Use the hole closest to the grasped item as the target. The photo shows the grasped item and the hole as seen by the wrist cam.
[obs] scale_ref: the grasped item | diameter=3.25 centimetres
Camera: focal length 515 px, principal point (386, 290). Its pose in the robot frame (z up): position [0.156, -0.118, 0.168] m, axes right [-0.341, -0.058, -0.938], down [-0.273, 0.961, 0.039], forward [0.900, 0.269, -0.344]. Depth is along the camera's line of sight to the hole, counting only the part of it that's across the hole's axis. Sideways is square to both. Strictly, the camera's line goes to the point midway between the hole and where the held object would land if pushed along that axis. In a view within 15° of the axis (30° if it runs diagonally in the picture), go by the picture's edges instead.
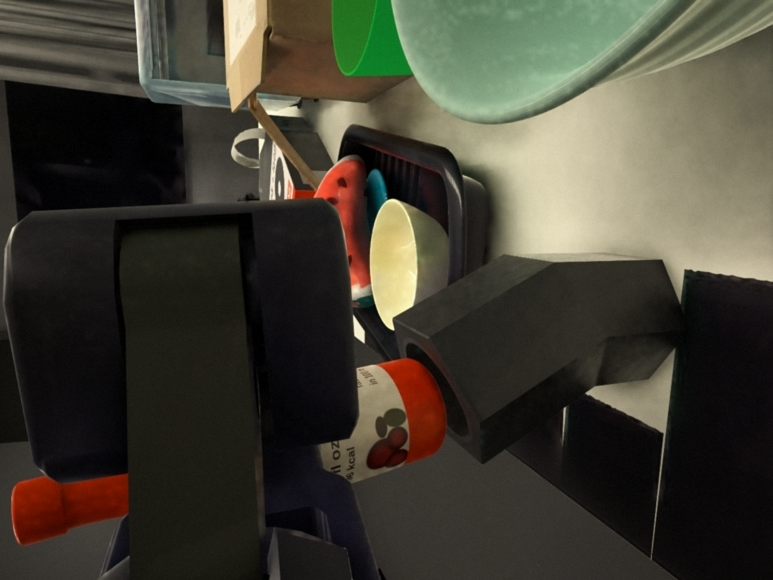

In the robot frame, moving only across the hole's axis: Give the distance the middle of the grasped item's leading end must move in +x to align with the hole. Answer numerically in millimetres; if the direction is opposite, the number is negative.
1.1
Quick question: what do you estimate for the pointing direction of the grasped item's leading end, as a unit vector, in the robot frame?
[0.15, -0.05, -0.99]
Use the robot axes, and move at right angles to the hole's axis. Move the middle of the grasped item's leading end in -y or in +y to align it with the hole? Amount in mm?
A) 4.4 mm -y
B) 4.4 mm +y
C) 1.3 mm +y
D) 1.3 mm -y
D
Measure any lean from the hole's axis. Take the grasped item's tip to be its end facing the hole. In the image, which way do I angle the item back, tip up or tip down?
Tip up
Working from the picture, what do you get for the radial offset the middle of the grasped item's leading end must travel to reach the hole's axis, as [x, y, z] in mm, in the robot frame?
[1.1, -1.3, 0.7]
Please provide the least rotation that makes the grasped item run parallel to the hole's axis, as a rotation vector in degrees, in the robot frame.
[-22, 4, -4]
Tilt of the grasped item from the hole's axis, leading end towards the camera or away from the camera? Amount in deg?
18 deg away
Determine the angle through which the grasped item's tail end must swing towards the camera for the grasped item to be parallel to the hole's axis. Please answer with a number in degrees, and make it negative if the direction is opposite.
-18
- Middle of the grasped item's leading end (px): (422, 404)
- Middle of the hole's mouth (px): (435, 389)
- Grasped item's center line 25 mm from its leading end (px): (353, 423)
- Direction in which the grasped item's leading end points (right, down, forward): [0.88, -0.13, 0.46]
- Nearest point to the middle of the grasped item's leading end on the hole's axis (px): (419, 399)
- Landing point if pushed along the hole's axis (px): (438, 394)
